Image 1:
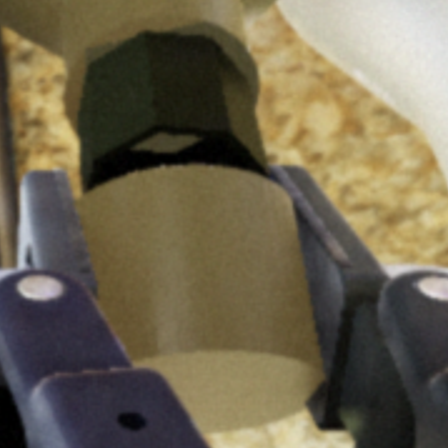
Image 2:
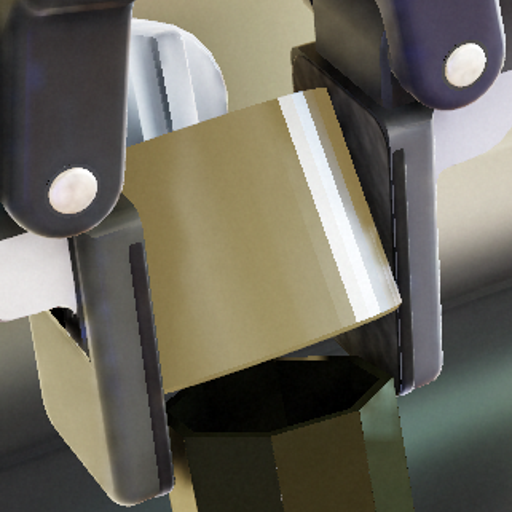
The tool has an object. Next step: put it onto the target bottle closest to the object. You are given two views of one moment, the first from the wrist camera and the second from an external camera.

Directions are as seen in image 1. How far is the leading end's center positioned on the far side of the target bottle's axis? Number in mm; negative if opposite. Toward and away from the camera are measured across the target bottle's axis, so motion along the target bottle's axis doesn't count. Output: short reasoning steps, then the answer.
Image 1: leading end at (174, 221), target bottle at (174, 194)
Image 2: leading end at (266, 353), target bottle at (273, 394)
Let g be the gap along the axis, d the offset away from image 1's camera, and s the offset to the right in image 1
s ≈ -0.5 mm
In image 1 it looks 3.6 mm out along the axis: 0.69 g + 0.73 d = 3.6
In image 2 it looks 4.7 mm out along the axis: 0.95 g + 0.26 d - 0.19 s = 4.7
Solving: g = 4.7 mm, d = 0.5 mm
Answer: 0.5

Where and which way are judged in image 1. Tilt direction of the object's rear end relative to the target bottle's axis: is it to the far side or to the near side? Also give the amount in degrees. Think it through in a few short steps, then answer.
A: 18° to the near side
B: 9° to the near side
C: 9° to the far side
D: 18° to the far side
Leading end at (174, 221)
20 mm back along its center line: (191, 356)
If it were straight, that would be at (189, 332)
The difference has a component of 30.3 px to the far side
At about 5.0 px/mm, that's 30.3 / 5.0 = 6.1 mm
Its rear end leans asin(6.1 / 20) = 18° that way, so its leading end points to the near side
Answer: D
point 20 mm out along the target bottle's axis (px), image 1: (189, 300)
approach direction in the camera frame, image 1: [0.06, -0.66, 0.75]
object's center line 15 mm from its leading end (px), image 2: (220, 225)
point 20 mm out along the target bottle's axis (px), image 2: (243, 222)
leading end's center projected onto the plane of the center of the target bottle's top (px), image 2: (273, 392)
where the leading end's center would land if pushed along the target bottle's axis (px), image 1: (171, 198)

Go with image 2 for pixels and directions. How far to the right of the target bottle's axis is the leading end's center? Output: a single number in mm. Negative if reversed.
0.0
